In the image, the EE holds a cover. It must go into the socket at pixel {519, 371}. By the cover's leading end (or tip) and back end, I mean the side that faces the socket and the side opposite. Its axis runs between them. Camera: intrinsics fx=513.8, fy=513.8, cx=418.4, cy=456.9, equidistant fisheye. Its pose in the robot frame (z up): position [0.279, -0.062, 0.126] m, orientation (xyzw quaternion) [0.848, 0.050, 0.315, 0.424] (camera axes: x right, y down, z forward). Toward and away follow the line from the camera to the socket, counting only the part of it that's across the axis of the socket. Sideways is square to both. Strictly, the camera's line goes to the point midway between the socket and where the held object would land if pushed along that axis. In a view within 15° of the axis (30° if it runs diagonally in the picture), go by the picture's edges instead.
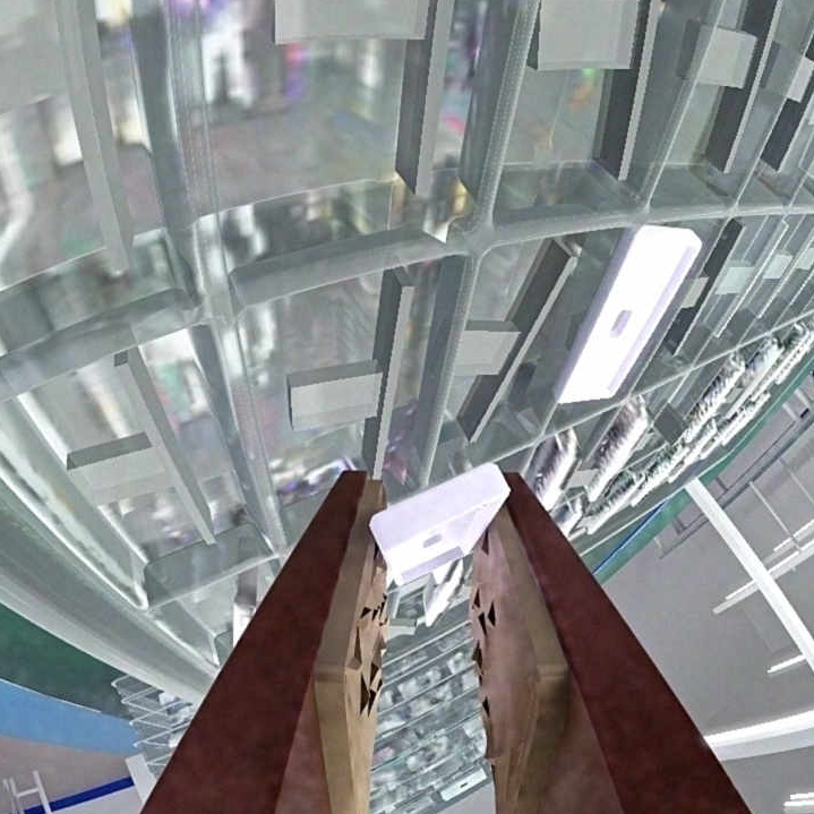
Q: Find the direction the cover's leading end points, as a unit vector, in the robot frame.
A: [-0.02, 0.19, -0.98]
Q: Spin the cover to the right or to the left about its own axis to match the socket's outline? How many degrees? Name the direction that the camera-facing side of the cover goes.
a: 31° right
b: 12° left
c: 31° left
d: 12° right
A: d
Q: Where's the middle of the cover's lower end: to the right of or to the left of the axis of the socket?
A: Left
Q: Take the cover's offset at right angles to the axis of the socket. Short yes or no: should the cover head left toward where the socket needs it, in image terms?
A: No
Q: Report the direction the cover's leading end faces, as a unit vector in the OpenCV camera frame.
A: [-0.43, -0.85, 0.29]
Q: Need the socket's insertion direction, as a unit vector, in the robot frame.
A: [0.00, 0.00, -1.00]
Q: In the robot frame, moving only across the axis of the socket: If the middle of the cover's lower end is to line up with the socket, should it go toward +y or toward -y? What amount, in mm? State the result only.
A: 12.8 mm +y
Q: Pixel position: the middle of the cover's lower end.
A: x=427, y=528
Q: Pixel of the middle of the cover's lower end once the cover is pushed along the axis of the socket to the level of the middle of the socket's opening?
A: x=384, y=458
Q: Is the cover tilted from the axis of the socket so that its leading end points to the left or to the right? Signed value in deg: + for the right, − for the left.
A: 7
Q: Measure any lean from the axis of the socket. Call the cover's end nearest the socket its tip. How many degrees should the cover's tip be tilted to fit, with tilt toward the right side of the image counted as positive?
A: -7°
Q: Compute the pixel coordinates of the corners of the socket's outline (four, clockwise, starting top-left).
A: x=486, y=250, x=632, y=227, x=536, y=438, x=428, y=485
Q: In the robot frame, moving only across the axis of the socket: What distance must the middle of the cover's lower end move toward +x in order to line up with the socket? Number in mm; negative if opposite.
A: 16.0
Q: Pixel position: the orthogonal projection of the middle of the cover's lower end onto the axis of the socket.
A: x=571, y=433
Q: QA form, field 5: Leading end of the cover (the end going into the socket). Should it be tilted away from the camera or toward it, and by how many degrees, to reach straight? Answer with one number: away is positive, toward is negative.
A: 9°
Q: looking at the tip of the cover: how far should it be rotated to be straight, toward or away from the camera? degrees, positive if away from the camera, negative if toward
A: +9°
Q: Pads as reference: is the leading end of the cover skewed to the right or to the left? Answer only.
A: Left
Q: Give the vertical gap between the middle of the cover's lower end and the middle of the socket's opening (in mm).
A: 10.8
